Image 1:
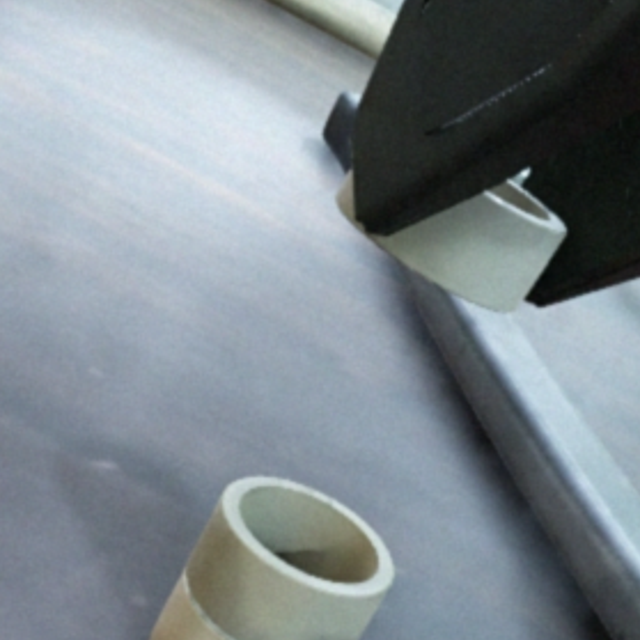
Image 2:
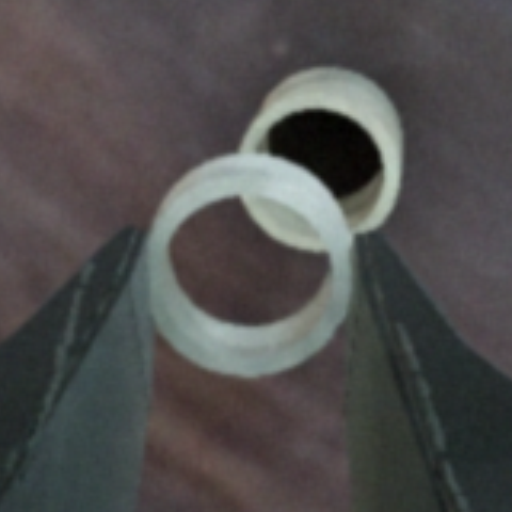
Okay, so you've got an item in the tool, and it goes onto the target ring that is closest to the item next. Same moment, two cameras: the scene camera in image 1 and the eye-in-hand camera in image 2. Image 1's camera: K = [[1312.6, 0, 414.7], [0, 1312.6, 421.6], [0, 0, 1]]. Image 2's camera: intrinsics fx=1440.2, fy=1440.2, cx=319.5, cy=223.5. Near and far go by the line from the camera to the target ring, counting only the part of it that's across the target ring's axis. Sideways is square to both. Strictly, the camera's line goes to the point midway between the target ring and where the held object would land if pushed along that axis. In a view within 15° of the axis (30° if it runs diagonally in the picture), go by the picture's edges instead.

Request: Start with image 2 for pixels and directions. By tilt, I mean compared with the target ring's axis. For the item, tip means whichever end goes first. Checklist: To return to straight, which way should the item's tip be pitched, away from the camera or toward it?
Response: The tip should be pitched 2° toward the camera.
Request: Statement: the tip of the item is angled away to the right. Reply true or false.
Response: false
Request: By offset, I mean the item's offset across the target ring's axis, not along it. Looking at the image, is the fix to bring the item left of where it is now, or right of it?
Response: The fix is to bring it right.
